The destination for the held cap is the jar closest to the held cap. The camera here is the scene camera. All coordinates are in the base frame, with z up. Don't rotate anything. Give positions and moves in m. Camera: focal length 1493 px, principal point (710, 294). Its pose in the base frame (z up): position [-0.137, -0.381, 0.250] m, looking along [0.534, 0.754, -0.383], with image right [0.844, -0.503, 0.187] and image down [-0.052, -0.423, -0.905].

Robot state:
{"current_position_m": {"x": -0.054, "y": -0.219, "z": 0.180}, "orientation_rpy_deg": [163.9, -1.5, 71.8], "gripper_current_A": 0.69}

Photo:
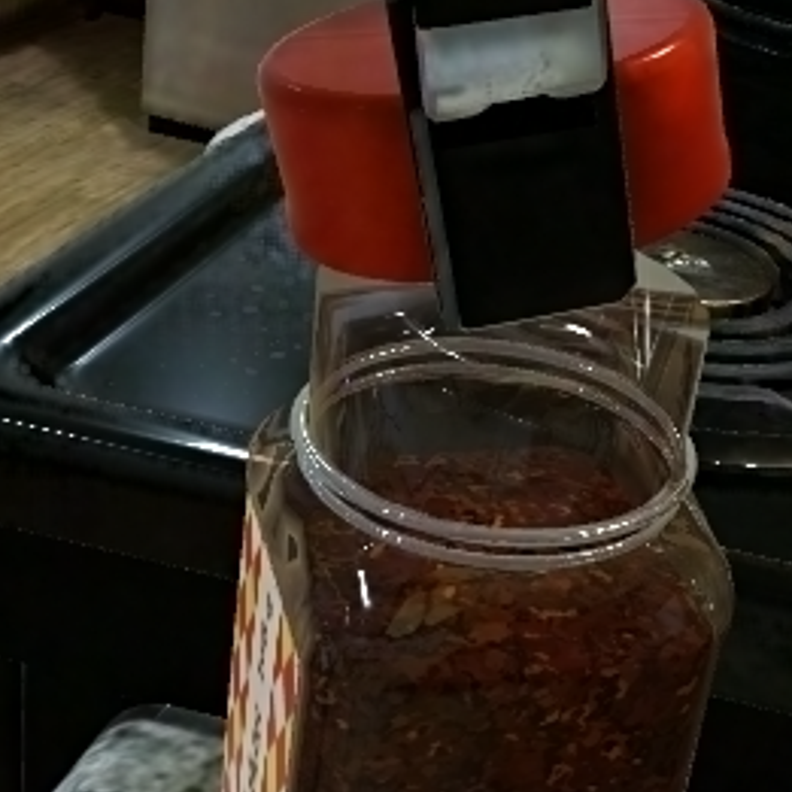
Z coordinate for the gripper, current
0.180 m
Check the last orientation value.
[163.9, -1.5, 71.8]
